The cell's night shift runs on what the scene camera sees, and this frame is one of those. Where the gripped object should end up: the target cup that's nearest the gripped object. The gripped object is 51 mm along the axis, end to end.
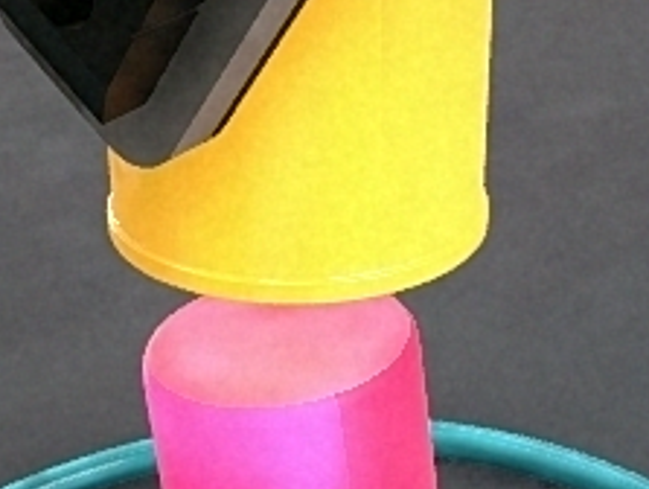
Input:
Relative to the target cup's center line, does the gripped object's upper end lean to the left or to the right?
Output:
right

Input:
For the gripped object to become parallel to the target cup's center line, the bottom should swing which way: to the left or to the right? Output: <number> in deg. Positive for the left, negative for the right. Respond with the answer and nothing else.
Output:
-6

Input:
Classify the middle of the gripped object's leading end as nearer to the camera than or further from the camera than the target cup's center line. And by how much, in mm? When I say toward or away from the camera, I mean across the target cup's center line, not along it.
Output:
4 mm further

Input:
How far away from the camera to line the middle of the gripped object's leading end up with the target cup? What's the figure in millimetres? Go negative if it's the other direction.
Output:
-4

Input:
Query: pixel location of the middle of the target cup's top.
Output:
x=277, y=330

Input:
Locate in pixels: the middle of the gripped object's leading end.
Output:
x=298, y=217

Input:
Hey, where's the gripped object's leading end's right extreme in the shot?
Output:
x=484, y=209

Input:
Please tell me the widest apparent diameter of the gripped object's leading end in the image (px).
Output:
378

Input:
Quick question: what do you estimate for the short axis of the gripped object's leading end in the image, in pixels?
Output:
159

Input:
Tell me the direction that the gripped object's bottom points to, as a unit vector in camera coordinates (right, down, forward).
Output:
[0.01, 0.80, 0.60]

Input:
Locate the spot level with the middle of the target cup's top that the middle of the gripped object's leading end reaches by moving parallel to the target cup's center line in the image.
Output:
x=310, y=307
